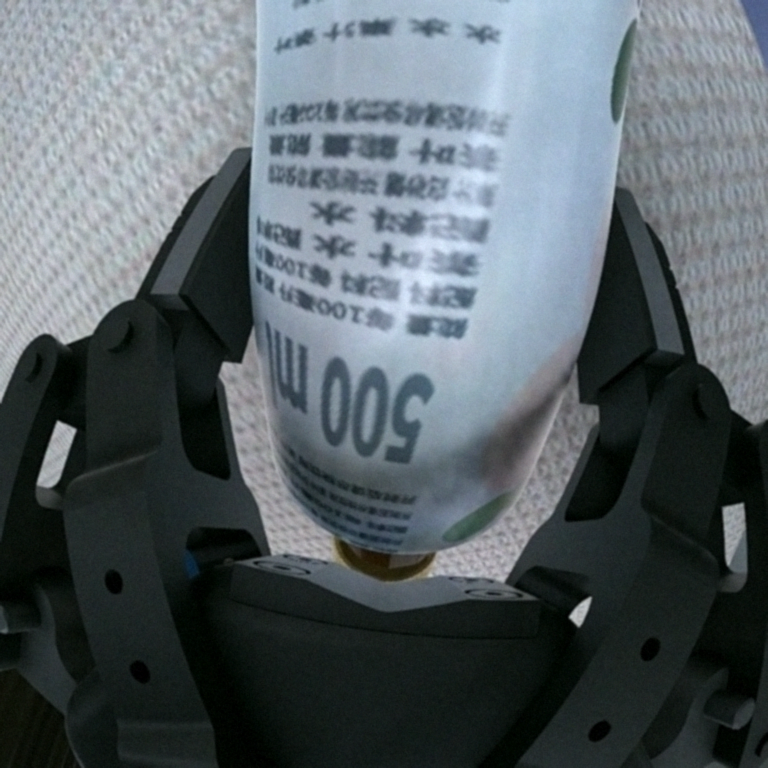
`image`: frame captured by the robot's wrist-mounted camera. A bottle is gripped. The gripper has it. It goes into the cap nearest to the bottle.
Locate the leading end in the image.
[391, 522]

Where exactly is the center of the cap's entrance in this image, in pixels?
[386, 535]

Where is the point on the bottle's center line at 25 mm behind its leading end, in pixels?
[398, 475]

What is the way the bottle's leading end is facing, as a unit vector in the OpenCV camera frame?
[-0.05, 0.78, 0.62]

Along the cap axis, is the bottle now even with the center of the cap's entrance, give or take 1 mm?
no

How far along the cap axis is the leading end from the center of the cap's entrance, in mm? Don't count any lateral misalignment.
14 mm

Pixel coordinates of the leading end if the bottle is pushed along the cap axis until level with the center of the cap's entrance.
[387, 544]

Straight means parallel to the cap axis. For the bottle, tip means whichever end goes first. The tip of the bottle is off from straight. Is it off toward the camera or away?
away

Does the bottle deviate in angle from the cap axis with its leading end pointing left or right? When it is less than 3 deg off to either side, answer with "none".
none

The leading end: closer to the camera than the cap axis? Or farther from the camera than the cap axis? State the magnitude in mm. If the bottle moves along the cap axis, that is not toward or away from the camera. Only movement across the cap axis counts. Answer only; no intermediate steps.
4 mm closer

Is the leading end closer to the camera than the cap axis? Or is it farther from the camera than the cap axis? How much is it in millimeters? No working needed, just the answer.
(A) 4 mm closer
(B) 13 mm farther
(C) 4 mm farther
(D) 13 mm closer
A
